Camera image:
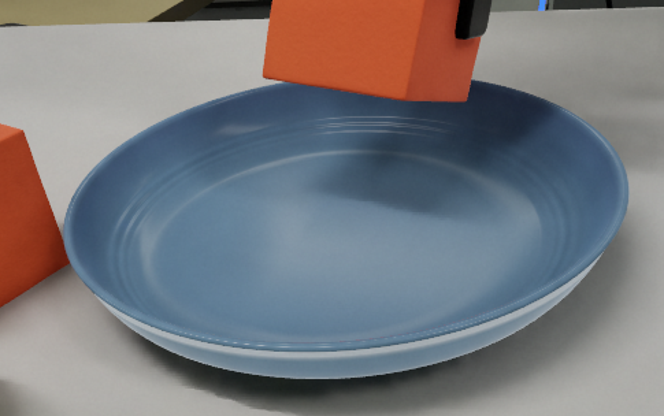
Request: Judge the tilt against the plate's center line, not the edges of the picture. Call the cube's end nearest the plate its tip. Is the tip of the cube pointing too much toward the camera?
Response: Yes
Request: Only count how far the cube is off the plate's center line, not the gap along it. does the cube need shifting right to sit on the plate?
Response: no
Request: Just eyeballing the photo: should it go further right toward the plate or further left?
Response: It should go further left.
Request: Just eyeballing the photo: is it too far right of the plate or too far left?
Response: It's too far right.
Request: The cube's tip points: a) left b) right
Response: a
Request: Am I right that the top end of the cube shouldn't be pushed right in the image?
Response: Yes
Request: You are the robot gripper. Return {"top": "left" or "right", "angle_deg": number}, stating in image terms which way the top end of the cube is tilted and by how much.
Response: {"top": "right", "angle_deg": 13.2}
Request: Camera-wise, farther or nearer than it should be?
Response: Farther
